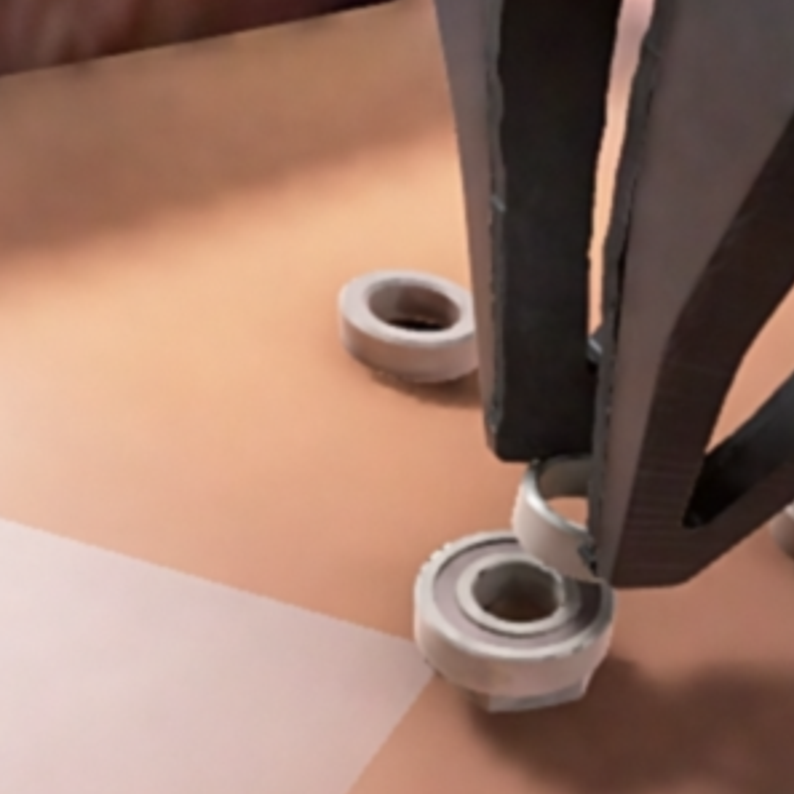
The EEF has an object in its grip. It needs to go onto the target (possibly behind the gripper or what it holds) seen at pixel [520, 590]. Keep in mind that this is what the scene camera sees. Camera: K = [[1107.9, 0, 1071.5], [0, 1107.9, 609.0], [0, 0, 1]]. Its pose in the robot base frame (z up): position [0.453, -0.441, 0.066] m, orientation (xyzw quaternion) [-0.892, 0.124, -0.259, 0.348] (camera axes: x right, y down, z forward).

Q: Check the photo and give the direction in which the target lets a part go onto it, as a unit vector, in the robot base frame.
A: [0.00, 0.00, -1.00]
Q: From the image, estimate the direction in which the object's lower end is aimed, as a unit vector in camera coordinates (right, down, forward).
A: [-0.46, 0.72, 0.51]
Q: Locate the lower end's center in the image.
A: (590, 537)
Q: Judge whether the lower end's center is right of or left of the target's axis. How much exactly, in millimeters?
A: right, 7 mm
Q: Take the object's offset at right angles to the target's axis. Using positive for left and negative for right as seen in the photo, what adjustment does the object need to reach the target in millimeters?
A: +7 mm
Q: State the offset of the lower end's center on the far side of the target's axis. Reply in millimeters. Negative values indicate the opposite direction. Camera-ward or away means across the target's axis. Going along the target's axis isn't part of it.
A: 5
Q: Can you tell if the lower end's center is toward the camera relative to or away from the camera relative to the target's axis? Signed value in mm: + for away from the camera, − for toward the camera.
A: 5
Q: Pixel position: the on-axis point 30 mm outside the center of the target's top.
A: (539, 386)
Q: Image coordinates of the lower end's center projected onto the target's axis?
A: (523, 556)
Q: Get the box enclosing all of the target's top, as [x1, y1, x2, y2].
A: [415, 528, 617, 658]
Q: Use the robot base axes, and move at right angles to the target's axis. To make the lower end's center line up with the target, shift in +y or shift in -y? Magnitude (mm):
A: -y, 3 mm
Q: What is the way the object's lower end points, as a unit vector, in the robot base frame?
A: [-0.13, -0.05, -0.99]
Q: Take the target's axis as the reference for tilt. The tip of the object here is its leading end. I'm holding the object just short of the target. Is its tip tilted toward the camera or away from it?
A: Toward the camera.
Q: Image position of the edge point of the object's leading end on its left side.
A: (511, 520)
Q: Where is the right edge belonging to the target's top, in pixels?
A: (617, 600)
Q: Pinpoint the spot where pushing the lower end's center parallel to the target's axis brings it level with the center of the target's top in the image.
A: (585, 570)
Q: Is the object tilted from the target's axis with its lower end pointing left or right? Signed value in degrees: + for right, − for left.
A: -7
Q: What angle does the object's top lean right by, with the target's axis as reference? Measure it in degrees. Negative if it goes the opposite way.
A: 7
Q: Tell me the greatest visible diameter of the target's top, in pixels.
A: 203 px
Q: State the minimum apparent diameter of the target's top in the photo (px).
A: 129 px
